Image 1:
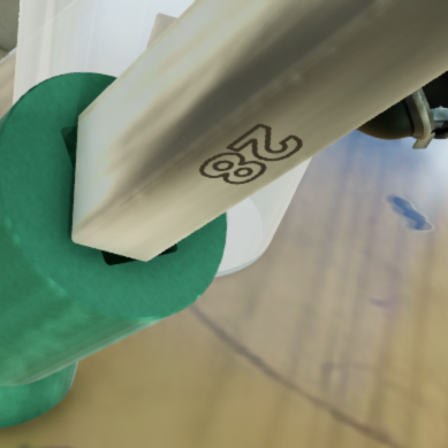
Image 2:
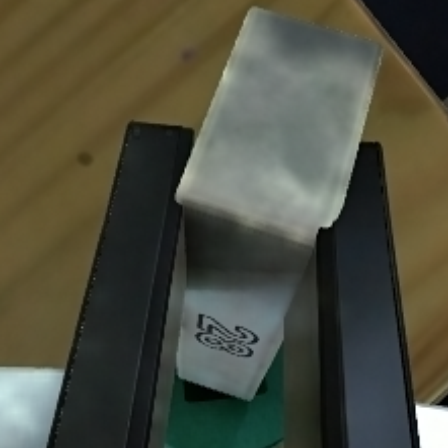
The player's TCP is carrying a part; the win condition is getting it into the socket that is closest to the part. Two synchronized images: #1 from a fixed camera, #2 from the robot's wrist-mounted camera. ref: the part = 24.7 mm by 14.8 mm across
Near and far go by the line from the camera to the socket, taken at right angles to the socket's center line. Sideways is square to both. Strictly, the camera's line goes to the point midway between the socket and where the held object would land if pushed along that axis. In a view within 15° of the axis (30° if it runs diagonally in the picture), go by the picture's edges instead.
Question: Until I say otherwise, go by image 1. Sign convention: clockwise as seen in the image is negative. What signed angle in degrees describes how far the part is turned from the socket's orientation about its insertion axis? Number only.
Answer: -24
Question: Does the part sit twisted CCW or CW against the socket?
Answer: It sits twisted 24° CW.
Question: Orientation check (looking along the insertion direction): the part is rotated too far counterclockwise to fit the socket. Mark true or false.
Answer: False
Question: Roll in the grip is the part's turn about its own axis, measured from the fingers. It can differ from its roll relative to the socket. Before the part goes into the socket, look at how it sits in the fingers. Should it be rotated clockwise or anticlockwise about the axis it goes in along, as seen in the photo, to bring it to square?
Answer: It should be rotated anticlockwise.
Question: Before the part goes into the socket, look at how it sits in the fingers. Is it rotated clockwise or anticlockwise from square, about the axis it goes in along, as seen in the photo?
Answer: It's rotated clockwise from square.
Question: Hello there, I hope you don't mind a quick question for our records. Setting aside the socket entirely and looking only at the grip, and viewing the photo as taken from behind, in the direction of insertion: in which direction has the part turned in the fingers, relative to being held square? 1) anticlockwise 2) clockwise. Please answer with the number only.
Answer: 2
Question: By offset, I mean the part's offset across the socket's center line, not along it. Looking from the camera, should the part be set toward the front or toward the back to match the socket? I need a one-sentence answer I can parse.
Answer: It should be set toward the back.
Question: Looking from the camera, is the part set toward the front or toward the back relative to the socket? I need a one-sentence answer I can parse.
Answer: It is set toward the front.
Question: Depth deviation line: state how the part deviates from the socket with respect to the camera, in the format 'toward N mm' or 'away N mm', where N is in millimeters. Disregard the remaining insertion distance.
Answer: toward 2 mm
